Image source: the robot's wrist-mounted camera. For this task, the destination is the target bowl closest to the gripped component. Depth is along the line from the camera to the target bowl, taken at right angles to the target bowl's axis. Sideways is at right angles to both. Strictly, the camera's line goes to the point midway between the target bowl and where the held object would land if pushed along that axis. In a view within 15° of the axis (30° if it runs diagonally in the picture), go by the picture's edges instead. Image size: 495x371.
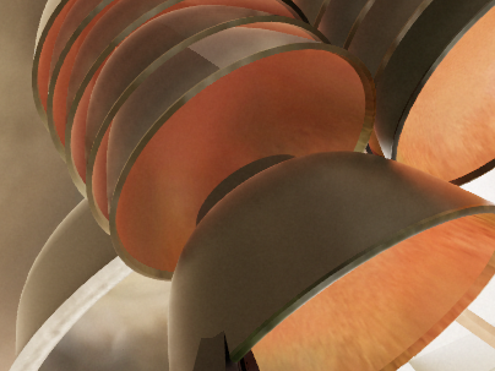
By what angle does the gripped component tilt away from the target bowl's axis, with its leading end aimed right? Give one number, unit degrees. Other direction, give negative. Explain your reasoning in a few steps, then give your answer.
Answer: Leading end at (254,203)
50 mm back along its center line: (329,309)
If it were straight, that would be at (334,305)
The difference has a component of 6.0 px left
At about 3.05 px/mm, that's 6.0 / 3.05 = 2.0 mm
Its tail end leans asin(2.0 / 50) = 2° that way, so its leading end points right
=> 2
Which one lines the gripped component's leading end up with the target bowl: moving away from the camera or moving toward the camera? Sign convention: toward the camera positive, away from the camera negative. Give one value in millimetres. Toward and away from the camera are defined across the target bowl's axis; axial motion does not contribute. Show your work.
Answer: Leading end at (254,203), target bowl at (253,179)
Gap along the axis ≈ 12.8 mm
Pushed straight in, it lands at (237,181)
Its miss has a component of 7.9 px toward the camera
Scale that way ≈ 1.41 px/mm
Offset = 7.9 / 1.41 = 5.6 mm
=> -5.6
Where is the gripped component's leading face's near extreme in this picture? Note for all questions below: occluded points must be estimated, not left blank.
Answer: (229,173)
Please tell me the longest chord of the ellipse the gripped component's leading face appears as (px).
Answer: 131 px
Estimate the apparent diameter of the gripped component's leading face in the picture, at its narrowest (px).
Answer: 70 px
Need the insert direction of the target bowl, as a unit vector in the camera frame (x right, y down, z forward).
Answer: [-0.47, -0.64, 0.61]
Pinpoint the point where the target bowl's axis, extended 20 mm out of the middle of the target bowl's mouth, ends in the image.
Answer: (280,213)
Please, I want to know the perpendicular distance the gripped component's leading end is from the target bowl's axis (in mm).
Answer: 7.9 mm
